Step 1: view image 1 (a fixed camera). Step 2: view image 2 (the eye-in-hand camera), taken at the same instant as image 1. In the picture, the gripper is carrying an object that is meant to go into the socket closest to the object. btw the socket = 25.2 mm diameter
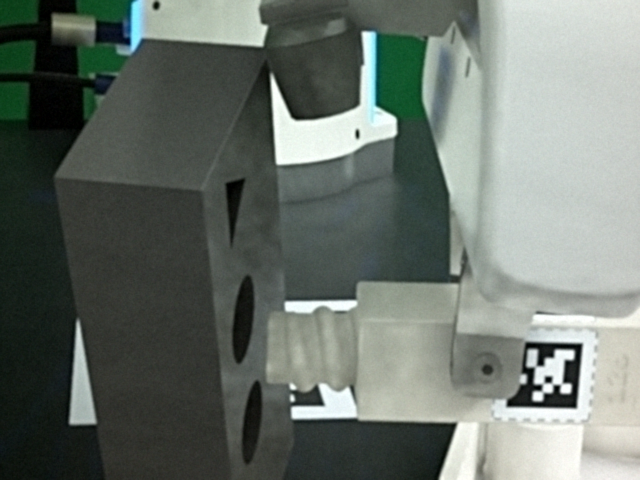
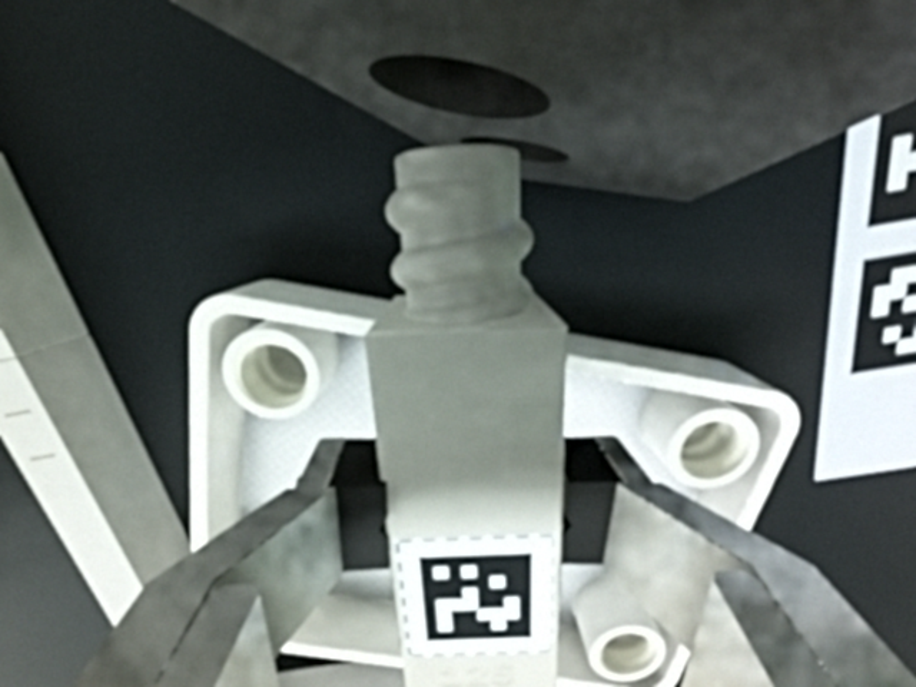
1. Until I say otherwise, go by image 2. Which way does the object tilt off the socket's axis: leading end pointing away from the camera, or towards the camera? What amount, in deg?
0.6 deg away
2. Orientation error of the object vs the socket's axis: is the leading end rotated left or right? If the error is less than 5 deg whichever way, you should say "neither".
Left
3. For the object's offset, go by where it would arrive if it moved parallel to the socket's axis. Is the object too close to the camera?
No.
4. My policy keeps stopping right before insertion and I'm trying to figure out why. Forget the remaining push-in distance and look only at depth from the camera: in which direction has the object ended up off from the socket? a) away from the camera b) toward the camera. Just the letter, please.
a
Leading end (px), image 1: (267, 347)
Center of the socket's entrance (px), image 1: (243, 319)
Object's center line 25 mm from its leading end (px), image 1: (356, 349)
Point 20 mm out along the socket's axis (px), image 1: (313, 326)
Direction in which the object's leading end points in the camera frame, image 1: [-1.00, -0.03, -0.02]
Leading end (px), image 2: (456, 155)
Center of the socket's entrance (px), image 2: (460, 92)
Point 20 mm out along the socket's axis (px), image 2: (439, 239)
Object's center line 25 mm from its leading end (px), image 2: (463, 306)
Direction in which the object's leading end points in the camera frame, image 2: [-0.05, -0.96, -0.29]
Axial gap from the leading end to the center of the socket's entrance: 7 mm
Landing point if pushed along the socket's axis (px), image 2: (463, 108)
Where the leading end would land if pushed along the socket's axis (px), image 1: (243, 344)
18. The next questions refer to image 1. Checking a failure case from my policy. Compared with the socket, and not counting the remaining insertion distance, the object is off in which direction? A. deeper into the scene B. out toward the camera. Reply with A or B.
A
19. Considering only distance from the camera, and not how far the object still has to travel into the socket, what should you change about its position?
Move it closer to the camera
